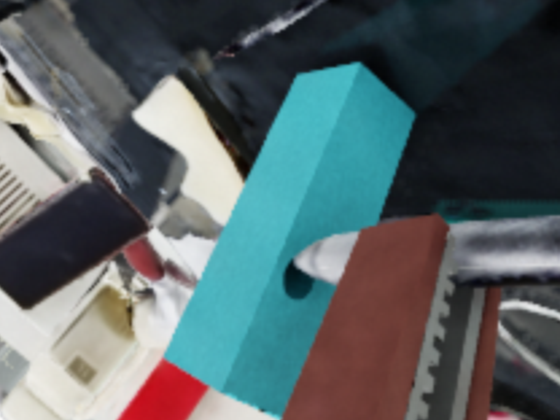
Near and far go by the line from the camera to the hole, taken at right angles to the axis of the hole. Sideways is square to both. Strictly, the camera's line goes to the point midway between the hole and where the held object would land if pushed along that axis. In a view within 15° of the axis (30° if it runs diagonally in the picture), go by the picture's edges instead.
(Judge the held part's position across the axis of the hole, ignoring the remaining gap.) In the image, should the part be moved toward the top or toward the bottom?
Bottom
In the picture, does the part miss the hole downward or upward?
It misses upward in the picture.
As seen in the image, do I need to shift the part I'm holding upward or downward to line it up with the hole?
downward
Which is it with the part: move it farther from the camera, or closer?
Move it farther from the camera, 4.4 mm.
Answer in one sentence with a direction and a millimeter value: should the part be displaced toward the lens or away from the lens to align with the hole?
It should be displaced 4.4 mm away from the lens.
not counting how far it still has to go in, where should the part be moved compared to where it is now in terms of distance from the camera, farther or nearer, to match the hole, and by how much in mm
farther, 4.4 mm
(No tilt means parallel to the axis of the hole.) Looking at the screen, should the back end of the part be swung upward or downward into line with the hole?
downward
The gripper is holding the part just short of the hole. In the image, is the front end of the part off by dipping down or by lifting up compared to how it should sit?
down
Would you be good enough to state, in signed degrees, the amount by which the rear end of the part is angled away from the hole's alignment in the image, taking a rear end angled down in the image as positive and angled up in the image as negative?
-9°
